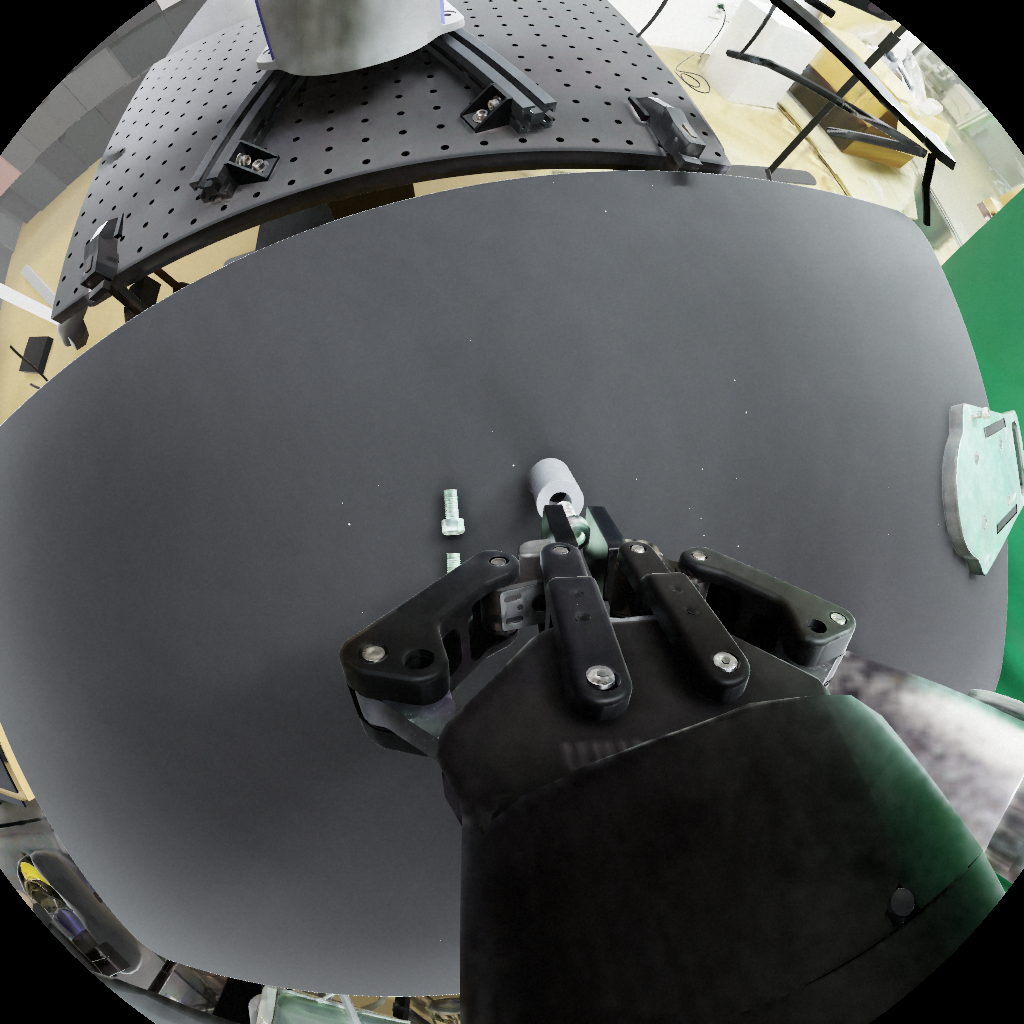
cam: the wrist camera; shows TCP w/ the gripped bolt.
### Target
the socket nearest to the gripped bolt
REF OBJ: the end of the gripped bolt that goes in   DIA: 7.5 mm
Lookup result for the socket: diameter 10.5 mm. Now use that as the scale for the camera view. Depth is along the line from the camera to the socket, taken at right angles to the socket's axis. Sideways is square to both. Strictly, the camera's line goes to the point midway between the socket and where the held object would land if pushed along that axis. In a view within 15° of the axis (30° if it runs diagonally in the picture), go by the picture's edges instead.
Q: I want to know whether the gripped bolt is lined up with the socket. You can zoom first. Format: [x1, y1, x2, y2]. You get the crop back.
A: [500, 460, 610, 570]
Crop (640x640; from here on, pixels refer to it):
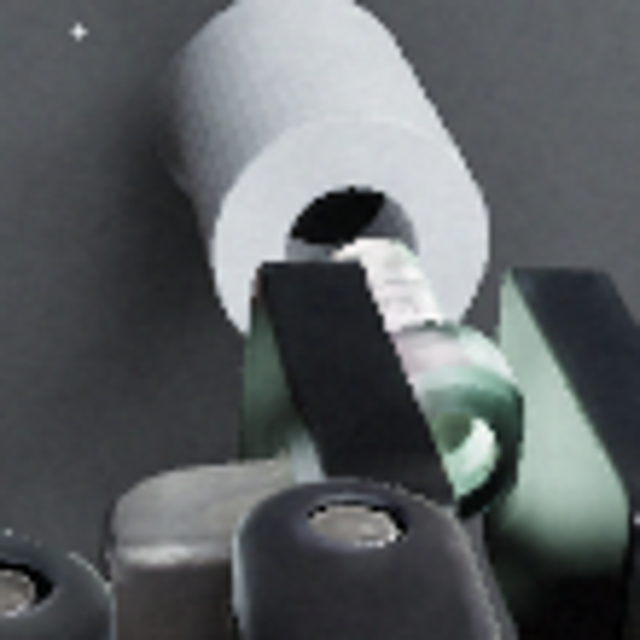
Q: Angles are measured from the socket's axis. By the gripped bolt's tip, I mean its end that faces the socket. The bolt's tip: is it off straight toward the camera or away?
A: Toward, by 6°.
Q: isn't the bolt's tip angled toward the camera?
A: yes
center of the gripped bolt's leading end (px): (369, 284)
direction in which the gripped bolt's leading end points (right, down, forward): [-0.11, -0.47, 0.88]
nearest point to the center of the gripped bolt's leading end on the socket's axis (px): (377, 314)
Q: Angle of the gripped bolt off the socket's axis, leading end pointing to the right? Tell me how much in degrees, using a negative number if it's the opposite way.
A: -1
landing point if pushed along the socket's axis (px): (343, 221)
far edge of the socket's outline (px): (374, 307)
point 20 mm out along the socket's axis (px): (393, 354)
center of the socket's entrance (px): (351, 250)
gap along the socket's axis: 12.9 mm
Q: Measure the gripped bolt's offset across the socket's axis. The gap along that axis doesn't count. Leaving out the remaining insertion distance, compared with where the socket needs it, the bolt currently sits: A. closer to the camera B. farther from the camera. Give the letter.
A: A
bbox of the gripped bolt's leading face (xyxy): [319, 238, 420, 330]
